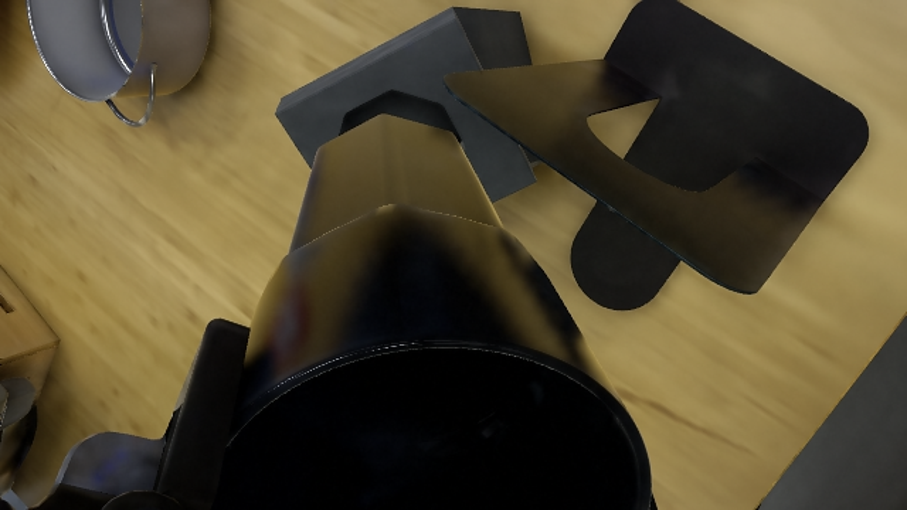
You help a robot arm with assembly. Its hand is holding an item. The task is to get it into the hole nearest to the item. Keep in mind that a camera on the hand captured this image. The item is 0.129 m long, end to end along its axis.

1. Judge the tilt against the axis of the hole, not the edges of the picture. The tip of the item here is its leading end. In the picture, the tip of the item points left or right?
left

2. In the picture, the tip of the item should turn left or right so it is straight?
right

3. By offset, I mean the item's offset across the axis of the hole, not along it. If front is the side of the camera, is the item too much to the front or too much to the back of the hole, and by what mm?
Too much to the front, 27.4 mm.

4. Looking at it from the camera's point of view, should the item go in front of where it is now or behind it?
behind

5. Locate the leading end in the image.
(393, 198)

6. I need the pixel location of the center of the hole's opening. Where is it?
(399, 154)

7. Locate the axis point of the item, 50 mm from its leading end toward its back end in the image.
(402, 281)

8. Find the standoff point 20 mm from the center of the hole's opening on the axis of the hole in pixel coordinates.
(399, 172)

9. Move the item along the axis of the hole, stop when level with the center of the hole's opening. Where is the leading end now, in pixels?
(394, 94)
